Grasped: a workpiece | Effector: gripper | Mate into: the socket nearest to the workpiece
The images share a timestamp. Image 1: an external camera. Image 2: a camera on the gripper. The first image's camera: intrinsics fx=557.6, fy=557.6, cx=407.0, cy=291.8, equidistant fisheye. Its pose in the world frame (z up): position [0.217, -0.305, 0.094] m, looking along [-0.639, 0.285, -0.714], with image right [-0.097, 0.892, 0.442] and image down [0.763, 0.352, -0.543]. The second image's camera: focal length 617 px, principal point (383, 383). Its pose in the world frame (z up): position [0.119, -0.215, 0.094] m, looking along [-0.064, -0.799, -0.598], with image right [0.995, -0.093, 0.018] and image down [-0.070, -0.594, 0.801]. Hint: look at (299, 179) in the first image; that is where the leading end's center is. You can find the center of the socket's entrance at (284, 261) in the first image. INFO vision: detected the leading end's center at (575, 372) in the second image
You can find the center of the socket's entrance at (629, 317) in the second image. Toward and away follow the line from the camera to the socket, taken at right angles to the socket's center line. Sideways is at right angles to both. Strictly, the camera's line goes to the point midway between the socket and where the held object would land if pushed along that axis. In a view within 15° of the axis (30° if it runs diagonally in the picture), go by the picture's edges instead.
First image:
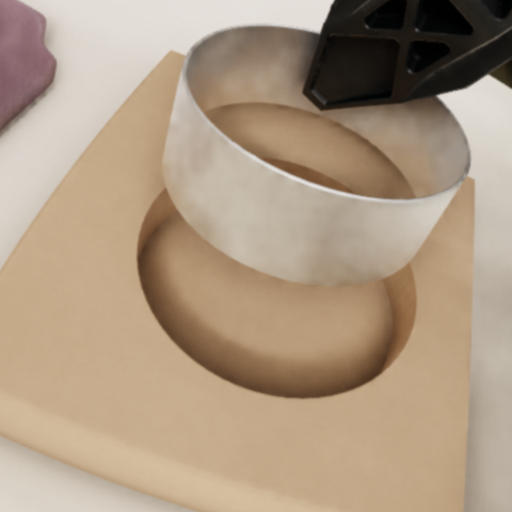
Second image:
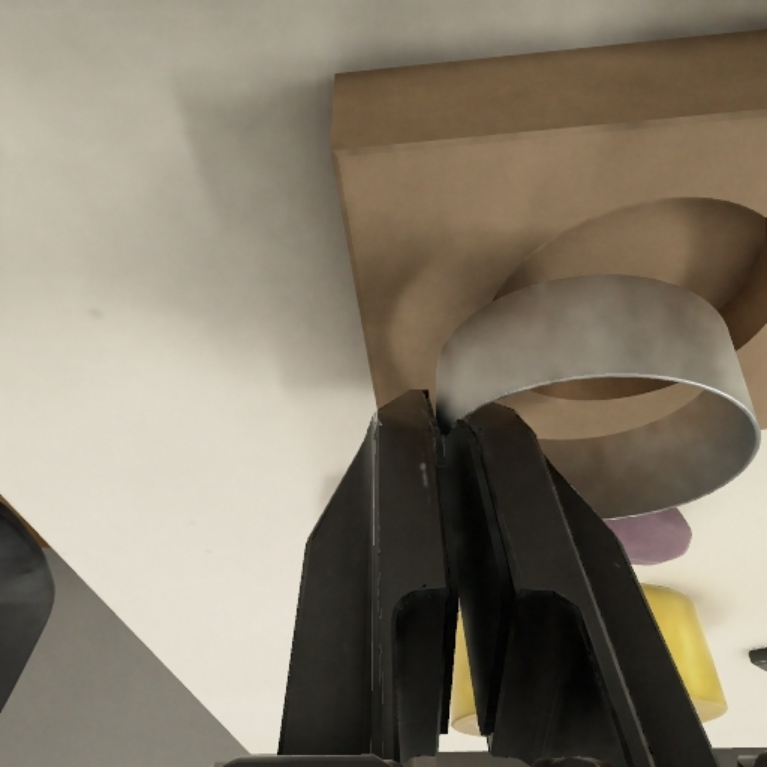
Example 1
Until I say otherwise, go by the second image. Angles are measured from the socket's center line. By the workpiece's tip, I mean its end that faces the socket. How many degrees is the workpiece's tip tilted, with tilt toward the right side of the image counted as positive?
5°

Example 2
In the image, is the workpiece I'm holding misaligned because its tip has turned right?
Yes

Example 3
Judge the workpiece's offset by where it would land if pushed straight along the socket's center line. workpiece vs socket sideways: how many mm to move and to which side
11.0 mm, right

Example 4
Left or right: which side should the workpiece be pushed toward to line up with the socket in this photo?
right

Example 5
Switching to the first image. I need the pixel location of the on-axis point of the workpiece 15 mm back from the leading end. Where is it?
(329, 108)

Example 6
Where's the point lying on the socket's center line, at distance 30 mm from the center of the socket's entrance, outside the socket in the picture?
(350, 129)

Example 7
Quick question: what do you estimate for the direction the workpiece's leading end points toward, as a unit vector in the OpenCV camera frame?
[-0.42, 0.62, 0.66]

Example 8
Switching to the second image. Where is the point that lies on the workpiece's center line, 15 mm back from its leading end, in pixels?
(585, 449)

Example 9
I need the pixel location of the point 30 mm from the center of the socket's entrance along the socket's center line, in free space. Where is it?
(682, 469)

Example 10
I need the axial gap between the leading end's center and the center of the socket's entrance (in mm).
8.9 mm

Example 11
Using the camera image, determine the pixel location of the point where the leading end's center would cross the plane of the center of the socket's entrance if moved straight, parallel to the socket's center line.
(565, 333)

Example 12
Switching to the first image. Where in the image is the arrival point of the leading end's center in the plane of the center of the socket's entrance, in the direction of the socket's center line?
(284, 212)
